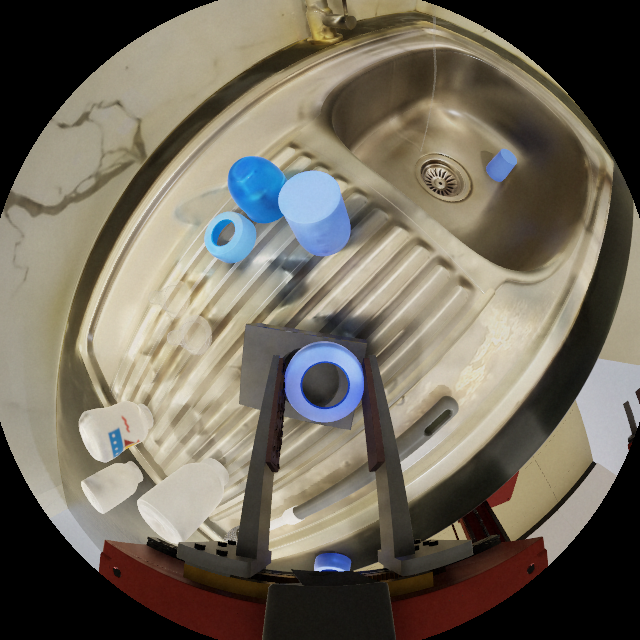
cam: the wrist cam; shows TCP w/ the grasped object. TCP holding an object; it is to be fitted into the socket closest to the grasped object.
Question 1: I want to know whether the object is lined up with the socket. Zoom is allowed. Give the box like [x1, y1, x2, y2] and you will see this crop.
[260, 270, 430, 440]
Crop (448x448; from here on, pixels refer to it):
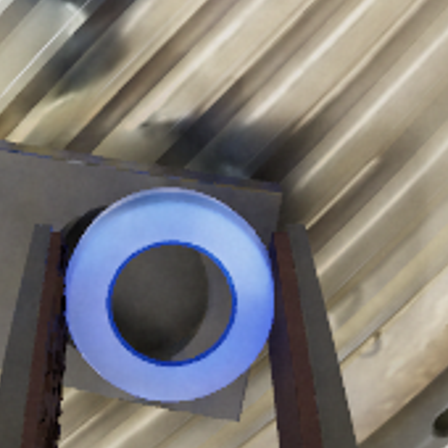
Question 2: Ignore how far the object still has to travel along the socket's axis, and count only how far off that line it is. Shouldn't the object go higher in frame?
No
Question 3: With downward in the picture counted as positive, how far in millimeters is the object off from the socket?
-7 mm
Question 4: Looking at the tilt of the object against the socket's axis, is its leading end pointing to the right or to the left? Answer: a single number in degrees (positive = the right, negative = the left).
-10
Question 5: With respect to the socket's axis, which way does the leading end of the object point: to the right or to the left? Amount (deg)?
Left, 10 deg
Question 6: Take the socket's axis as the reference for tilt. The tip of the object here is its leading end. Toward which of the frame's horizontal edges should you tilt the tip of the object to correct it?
Toward the top edge
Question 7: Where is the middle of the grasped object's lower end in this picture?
(168, 286)
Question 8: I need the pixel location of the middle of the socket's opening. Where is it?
(122, 289)
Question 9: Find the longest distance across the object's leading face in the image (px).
198 px
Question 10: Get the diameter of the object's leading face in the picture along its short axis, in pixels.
192 px
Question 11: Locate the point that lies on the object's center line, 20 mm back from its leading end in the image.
(171, 304)
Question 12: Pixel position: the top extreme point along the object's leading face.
(168, 187)
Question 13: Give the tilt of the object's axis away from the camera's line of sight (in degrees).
10 deg
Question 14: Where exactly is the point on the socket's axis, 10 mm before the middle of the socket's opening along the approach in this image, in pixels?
(113, 299)
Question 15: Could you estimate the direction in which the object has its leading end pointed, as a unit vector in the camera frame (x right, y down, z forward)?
[-0.01, 0.09, 1.00]
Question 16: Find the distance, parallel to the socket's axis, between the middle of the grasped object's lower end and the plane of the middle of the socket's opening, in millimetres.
21 mm
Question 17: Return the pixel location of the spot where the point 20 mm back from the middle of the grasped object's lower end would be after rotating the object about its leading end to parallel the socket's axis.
(152, 313)
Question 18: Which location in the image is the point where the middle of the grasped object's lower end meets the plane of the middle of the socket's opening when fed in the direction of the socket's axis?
(180, 266)
